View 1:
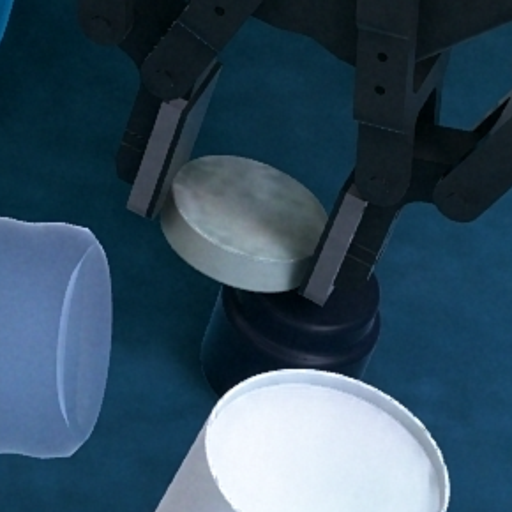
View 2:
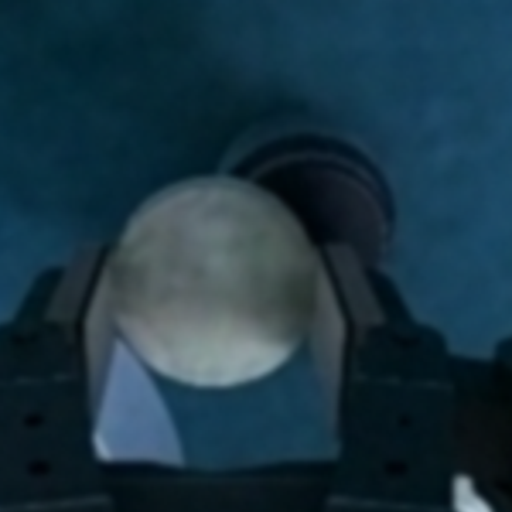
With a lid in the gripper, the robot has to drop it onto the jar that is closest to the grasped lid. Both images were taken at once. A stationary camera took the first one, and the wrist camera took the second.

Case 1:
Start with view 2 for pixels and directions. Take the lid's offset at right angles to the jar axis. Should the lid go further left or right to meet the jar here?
right
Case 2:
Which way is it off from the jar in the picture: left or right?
Left
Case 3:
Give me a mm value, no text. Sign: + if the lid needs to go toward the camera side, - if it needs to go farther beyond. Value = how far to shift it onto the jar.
2
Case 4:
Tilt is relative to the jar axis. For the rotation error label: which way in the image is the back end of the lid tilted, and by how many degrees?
Right, 2°
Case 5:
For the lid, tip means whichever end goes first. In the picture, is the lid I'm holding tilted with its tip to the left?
Yes
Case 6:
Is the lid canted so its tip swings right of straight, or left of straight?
Left
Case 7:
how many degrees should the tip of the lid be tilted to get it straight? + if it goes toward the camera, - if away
+8°
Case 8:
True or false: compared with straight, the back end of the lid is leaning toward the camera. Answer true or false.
true
